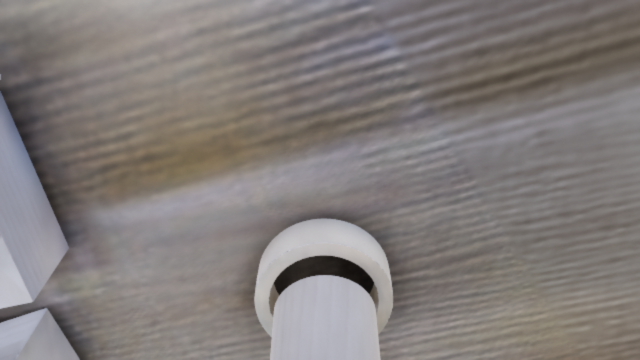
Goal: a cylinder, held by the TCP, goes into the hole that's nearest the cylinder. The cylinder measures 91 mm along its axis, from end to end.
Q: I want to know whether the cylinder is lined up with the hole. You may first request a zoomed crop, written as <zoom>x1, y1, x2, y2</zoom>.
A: <zoom>210, 130, 440, 360</zoom>
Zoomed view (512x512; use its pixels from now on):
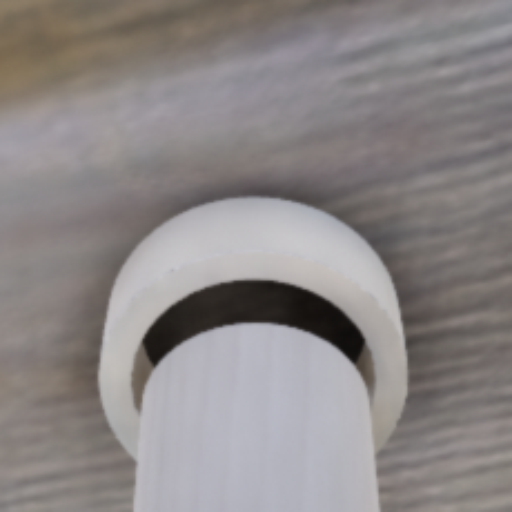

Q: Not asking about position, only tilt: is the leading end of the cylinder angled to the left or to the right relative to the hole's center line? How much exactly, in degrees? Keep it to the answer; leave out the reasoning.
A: 0 deg

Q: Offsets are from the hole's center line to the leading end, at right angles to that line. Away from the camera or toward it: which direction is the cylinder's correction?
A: Toward the camera.

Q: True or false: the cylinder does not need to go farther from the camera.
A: True

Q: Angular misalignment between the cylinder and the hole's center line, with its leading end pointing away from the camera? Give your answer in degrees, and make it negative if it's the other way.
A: -7

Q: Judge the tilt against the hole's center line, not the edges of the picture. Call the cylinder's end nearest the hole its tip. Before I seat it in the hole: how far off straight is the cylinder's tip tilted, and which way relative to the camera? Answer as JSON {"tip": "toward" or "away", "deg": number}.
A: {"tip": "toward", "deg": 7}

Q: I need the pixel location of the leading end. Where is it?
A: (255, 409)

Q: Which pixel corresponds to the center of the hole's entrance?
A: (253, 383)

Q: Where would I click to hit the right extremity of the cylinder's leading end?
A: (368, 409)

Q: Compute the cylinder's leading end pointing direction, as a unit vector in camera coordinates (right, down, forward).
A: [0.00, -0.54, 0.84]

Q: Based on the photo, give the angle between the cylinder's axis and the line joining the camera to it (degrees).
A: 43

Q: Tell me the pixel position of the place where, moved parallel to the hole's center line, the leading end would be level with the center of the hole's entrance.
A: (255, 397)
